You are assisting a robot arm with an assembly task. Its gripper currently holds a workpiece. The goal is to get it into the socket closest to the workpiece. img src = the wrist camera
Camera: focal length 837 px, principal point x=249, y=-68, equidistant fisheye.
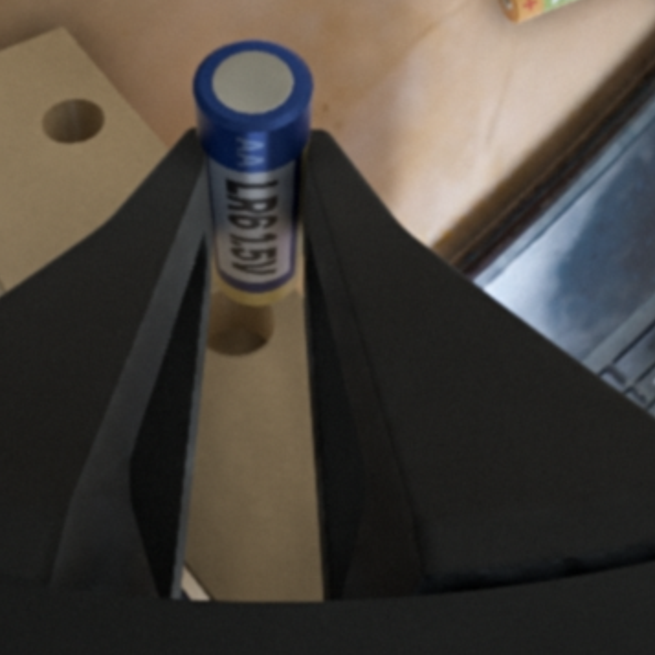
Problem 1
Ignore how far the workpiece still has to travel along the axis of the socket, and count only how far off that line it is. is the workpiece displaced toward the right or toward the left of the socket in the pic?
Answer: toward the right
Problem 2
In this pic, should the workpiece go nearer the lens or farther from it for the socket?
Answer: Farther
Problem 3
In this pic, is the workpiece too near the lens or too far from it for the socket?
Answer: Too near
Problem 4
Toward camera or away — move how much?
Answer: 2.1 mm away from the camera.
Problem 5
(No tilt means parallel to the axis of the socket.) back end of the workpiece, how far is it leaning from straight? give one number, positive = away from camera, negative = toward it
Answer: -9°
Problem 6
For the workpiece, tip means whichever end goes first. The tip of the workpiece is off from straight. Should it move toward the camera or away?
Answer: toward
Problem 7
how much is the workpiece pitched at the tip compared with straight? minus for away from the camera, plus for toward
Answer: -9°
